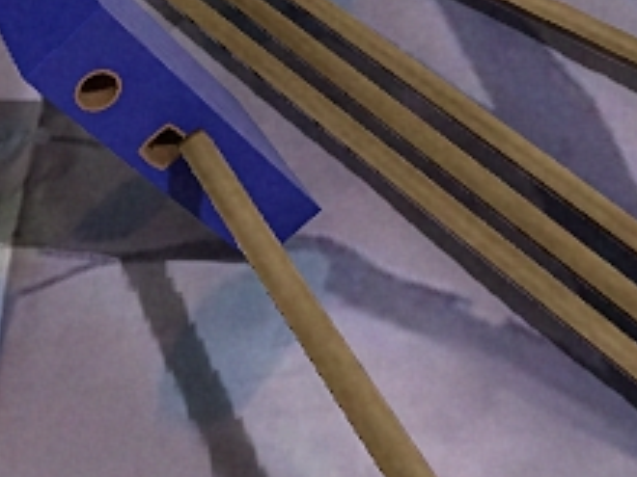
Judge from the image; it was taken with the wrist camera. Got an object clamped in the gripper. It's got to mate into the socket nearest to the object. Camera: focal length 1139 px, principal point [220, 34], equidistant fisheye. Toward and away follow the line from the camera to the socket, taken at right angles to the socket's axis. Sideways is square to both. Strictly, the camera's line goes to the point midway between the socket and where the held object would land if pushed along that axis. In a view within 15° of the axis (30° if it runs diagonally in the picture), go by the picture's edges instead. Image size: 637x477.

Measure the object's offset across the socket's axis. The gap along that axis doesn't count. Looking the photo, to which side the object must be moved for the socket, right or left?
Left
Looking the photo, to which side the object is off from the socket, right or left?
Right
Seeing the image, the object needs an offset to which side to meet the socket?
The left
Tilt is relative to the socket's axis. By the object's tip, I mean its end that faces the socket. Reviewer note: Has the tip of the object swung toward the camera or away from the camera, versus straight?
The tip has swung 4° away from the camera.
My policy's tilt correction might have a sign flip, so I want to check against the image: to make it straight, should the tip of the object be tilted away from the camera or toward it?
The tip should be tilted toward the camera.
